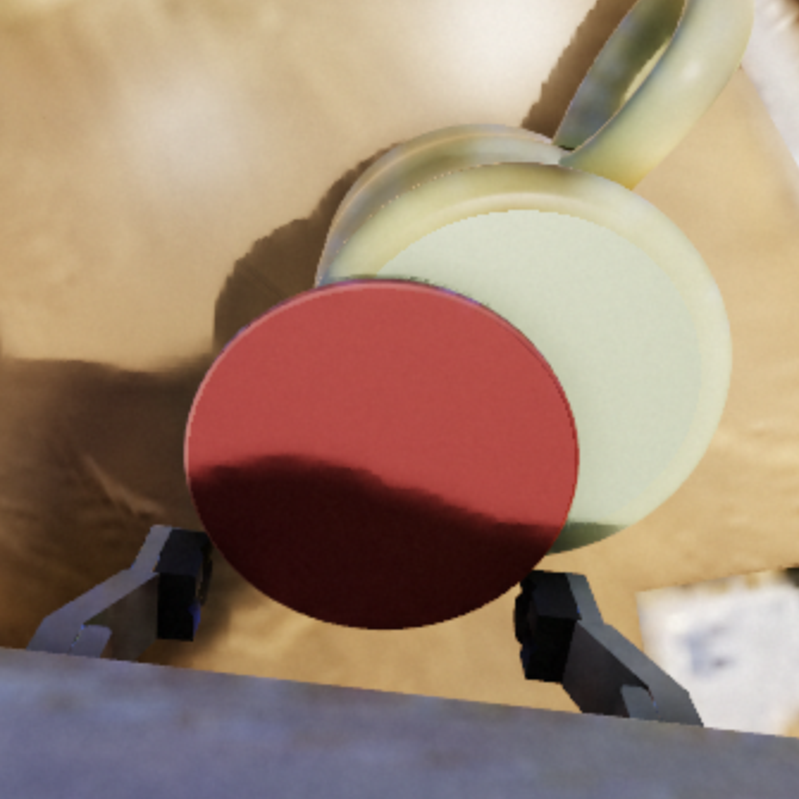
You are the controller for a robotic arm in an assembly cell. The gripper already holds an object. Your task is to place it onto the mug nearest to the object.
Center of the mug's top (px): (514, 386)
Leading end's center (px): (380, 460)
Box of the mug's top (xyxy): [308, 182, 725, 558]
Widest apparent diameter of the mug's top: 419 px
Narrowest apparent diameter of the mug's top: 371 px
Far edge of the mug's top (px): (529, 560)
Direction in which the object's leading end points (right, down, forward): [0.03, -0.27, 0.96]
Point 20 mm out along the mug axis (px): (529, 433)
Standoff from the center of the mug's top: 3.3 mm
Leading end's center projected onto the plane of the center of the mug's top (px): (380, 452)

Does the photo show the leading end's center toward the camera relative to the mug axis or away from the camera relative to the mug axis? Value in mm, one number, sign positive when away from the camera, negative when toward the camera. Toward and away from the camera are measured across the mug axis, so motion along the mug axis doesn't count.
13.9

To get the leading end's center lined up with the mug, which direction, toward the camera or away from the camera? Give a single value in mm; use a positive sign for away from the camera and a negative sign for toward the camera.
-13.9
